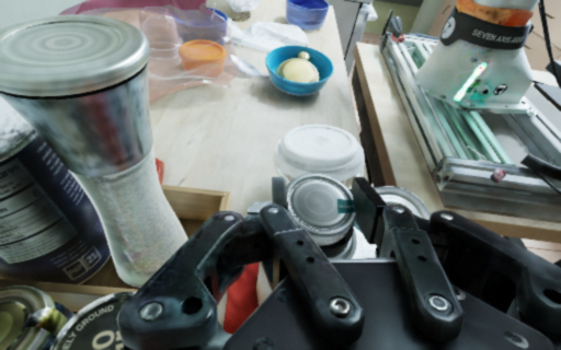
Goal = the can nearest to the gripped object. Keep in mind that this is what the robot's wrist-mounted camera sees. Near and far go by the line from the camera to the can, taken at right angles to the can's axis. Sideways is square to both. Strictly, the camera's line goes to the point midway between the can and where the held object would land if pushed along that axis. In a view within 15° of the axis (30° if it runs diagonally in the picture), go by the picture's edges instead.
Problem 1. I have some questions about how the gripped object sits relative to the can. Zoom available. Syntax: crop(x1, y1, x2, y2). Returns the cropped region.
crop(240, 140, 370, 270)
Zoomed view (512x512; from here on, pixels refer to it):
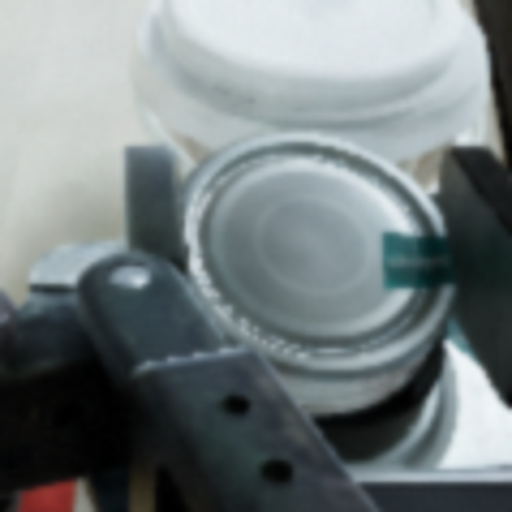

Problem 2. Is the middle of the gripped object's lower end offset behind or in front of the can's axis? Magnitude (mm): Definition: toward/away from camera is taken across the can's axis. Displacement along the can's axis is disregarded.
0 mm

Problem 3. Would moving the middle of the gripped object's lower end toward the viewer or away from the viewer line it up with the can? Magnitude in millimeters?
0 mm

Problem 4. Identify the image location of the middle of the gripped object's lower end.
(296, 290)

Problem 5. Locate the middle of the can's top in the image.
(325, 315)

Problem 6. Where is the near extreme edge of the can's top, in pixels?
(288, 416)

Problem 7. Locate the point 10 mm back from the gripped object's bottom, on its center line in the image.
(310, 254)

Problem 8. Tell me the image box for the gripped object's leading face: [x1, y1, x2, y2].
[158, 179, 434, 419]

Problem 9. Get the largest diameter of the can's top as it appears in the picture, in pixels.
252 px

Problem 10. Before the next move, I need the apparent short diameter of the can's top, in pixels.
197 px

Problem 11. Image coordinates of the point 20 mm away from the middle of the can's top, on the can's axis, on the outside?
(358, 236)

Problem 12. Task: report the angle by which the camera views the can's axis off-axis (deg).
37°

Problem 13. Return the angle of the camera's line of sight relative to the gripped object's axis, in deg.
34°

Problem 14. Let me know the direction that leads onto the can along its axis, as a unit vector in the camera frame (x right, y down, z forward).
[-0.12, 0.68, 0.73]

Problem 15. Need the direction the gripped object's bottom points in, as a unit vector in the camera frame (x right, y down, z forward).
[-0.10, 0.63, 0.77]

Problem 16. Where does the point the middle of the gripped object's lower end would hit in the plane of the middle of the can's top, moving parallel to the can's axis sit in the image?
(292, 301)
